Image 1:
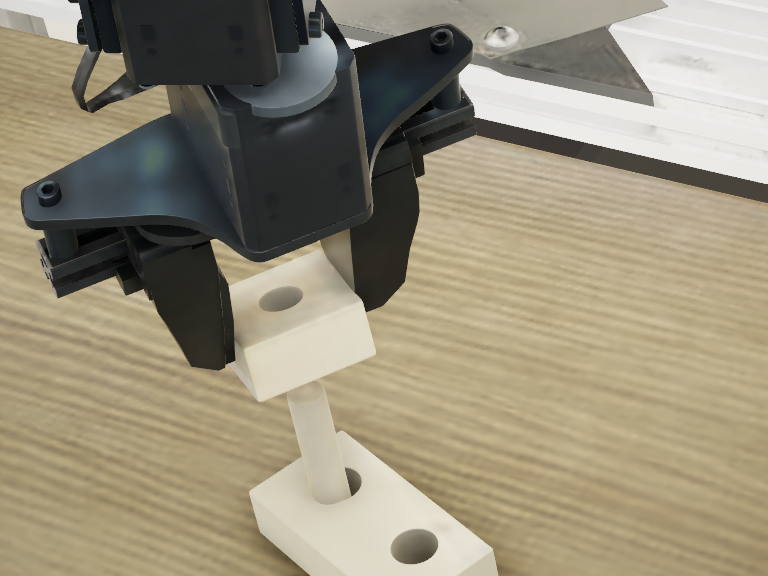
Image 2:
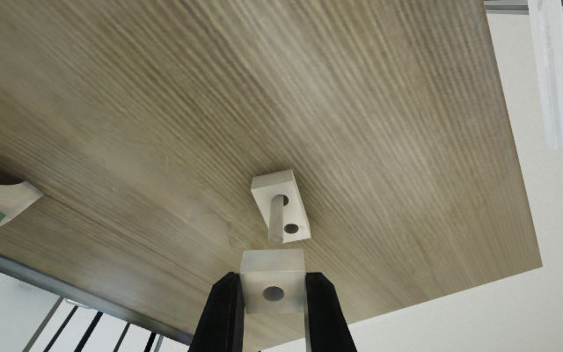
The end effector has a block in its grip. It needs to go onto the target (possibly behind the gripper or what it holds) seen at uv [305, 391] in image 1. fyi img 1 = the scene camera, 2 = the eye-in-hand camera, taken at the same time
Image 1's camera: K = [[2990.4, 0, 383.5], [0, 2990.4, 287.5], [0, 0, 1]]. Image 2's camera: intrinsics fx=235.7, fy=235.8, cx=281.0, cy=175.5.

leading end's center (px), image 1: (296, 352)
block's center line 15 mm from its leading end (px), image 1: (281, 298)
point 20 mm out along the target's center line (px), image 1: (289, 330)
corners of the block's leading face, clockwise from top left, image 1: (216, 349), (333, 301), (379, 355), (258, 405)
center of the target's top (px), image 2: (275, 240)
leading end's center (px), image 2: (274, 269)
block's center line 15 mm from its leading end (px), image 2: (273, 294)
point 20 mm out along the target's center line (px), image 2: (274, 272)
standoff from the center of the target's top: 16.2 mm
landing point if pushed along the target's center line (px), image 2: (275, 245)
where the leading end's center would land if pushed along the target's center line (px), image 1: (309, 402)

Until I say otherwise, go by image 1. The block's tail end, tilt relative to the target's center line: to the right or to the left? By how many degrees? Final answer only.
left, 1°

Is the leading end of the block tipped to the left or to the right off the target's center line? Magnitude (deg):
right, 1°

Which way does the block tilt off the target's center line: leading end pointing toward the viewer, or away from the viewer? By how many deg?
toward, 11°

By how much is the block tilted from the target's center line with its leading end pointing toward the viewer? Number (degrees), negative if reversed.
11

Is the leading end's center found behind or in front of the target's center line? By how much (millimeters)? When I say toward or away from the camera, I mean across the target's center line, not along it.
in front, 3.9 mm

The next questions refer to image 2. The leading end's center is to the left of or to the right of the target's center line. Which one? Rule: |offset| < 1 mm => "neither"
neither
